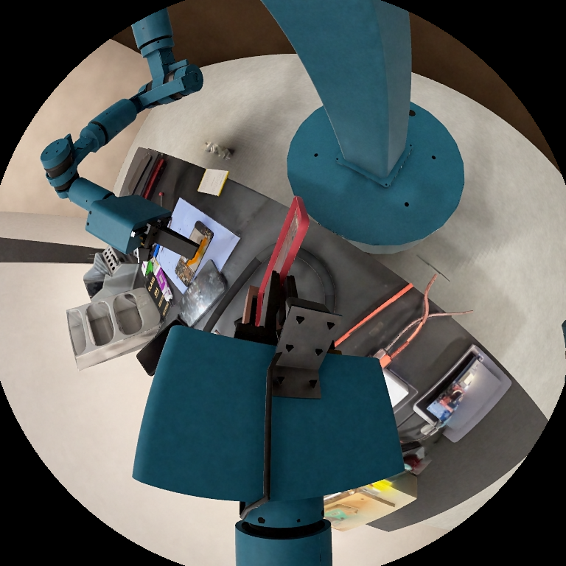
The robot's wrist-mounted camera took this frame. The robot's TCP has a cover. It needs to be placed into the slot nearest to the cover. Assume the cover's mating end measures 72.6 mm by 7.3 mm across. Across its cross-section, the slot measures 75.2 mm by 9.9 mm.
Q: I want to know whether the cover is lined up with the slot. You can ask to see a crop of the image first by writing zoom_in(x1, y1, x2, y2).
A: zoom_in(150, 180, 360, 390)
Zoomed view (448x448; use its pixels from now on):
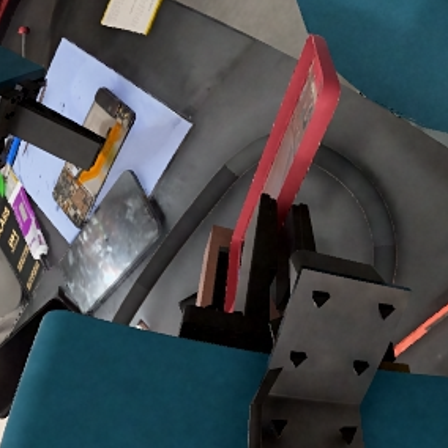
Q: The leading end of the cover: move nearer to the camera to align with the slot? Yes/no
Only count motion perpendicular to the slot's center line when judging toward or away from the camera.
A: yes
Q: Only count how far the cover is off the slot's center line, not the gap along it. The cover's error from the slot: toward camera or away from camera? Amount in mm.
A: Away from camera, 4.1 mm.
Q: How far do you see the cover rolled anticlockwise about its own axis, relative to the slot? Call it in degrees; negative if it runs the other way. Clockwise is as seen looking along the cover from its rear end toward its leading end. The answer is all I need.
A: 1
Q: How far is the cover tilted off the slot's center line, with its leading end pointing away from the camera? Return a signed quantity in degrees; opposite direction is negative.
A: -1
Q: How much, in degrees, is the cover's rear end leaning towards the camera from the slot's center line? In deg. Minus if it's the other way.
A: -1
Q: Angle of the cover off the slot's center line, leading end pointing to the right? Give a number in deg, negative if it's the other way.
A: -1
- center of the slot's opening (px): (221, 295)
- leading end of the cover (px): (232, 282)
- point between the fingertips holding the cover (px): (276, 219)
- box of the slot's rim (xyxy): [207, 250, 233, 347]
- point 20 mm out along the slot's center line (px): (228, 275)
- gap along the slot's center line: 10.4 mm
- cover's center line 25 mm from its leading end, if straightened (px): (242, 256)
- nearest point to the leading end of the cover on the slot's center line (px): (224, 285)
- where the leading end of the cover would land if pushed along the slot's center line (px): (228, 292)
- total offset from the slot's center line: 5.6 mm
